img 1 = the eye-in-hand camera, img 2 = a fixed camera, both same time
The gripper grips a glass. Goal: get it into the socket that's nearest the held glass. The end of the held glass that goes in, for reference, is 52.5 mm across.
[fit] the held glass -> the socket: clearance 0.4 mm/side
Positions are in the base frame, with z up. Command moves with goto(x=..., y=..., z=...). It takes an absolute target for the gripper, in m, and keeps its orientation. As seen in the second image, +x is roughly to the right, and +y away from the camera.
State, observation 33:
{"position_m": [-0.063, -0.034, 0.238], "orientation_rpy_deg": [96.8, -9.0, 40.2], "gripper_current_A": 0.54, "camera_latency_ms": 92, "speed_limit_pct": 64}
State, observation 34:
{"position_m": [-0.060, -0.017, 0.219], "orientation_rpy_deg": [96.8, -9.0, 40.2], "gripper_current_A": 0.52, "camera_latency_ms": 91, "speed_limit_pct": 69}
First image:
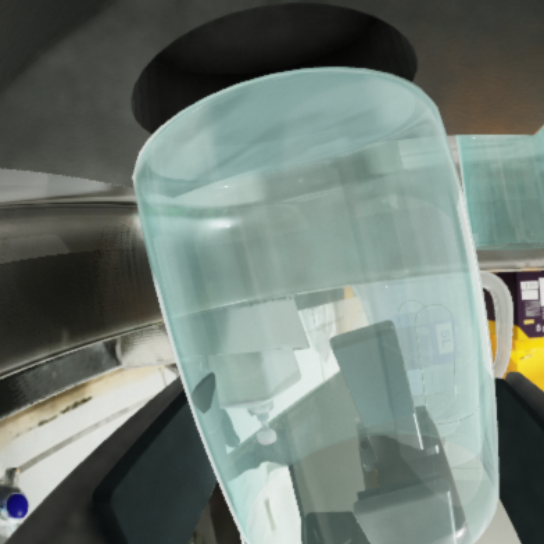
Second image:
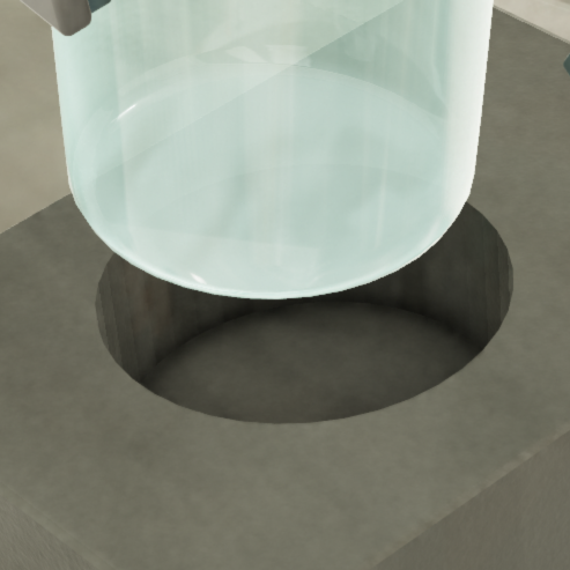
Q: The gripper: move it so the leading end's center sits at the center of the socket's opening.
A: goto(x=-0.056, y=-0.022, z=0.206)
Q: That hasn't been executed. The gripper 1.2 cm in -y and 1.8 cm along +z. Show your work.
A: Now at [-0.060, -0.017, 0.219]
Move by [0.000, -0.012, 0.018]
x: -0.060 + 0.000 = -0.060
y: -0.017 - 0.012 = -0.029
z: 0.219 + 0.018 = 0.237
Final answer: goto(x=-0.060, y=-0.029, z=0.237)
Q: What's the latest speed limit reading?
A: 69%
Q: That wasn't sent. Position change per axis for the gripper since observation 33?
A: [0.003, 0.017, -0.019]
